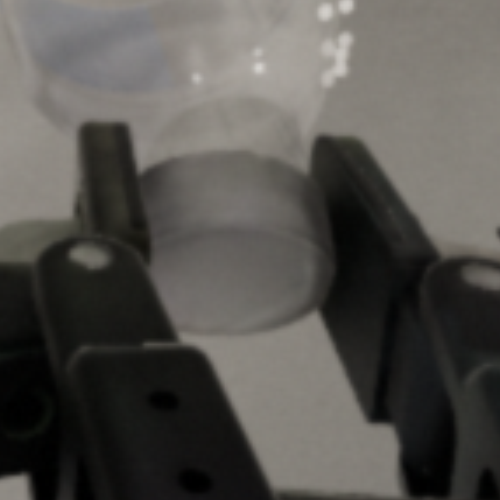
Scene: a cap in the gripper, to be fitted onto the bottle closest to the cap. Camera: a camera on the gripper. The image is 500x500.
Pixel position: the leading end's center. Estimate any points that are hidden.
(218, 208)
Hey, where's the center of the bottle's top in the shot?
(239, 200)
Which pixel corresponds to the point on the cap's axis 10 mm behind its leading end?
(224, 272)
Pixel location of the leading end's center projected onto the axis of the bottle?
(248, 227)
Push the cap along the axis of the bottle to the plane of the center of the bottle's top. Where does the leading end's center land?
(209, 182)
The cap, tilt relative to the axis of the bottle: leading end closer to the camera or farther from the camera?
closer
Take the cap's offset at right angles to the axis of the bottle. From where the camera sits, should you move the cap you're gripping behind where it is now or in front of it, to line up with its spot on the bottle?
Behind
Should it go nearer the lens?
No
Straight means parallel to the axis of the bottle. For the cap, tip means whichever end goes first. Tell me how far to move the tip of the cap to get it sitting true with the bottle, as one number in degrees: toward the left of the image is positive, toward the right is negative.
11°
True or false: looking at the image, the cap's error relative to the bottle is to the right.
False
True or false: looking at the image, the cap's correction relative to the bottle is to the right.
True
